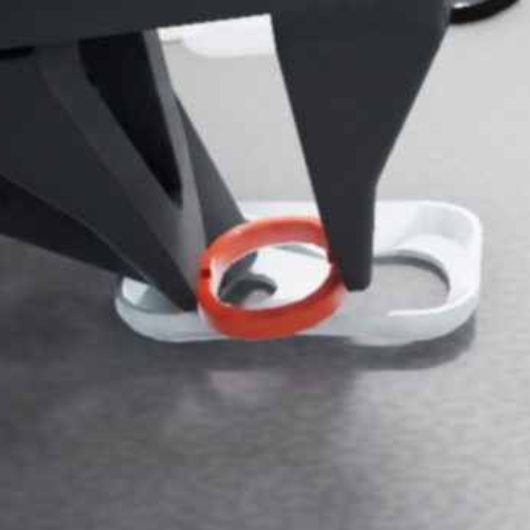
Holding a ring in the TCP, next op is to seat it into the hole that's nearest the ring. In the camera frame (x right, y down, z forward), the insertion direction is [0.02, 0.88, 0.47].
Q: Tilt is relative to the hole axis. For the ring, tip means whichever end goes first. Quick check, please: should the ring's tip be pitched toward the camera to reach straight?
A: Yes
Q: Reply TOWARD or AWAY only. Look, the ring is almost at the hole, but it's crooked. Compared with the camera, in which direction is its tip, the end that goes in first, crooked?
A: AWAY
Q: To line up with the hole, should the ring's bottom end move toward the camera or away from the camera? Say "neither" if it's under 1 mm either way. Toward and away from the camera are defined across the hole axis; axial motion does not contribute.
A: away
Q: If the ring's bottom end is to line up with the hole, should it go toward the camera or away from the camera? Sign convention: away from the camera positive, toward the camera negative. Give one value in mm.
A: 14.3
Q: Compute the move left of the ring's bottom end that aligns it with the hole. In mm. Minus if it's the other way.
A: -3.9
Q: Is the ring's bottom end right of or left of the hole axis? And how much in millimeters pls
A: 3.9 mm left
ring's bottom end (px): (276, 287)
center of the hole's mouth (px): (301, 258)
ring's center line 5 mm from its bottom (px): (269, 257)
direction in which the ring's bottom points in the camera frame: [0.14, 0.85, 0.50]
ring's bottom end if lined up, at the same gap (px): (300, 240)
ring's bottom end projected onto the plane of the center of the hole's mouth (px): (277, 306)
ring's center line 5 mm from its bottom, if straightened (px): (274, 256)
